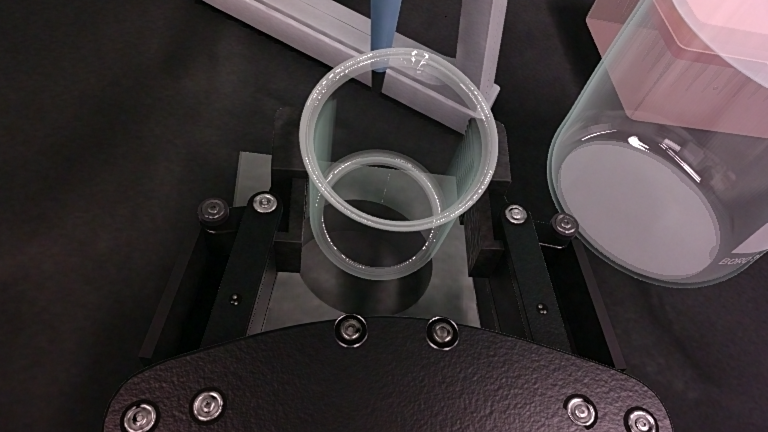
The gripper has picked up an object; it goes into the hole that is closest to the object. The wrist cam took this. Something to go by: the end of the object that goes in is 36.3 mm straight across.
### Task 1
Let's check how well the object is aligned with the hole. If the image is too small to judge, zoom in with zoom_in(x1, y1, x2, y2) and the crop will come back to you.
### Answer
zoom_in(130, 0, 550, 420)
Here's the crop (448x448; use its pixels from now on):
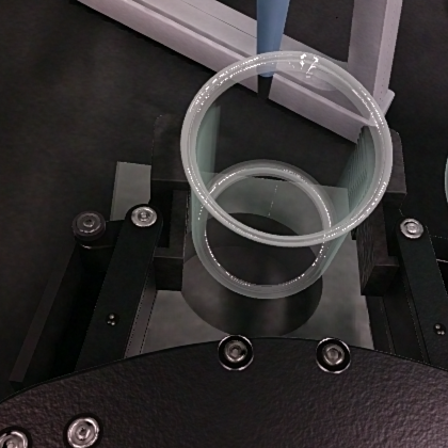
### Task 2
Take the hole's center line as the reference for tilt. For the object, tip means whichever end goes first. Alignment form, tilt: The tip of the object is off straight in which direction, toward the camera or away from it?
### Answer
The tip is off straight by 19.7° away from the camera.
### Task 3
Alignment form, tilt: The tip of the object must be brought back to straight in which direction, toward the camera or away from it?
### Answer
The tip must be brought back 19.7° toward the camera.
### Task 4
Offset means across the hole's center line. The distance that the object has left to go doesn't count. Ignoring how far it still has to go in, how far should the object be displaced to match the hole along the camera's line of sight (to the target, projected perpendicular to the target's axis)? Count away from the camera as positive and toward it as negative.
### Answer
-7.7 mm
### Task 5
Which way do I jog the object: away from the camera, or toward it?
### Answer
toward
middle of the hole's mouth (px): (250, 271)
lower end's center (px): (264, 229)
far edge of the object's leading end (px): (286, 168)
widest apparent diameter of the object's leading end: 144 px
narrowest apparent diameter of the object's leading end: 134 px
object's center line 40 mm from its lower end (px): (283, 161)
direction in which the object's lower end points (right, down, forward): [-0.10, 0.33, 0.94]
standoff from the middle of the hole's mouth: 0.0082 m
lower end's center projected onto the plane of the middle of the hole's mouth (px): (258, 248)
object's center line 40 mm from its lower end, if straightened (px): (307, 111)
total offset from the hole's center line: 0.0077 m
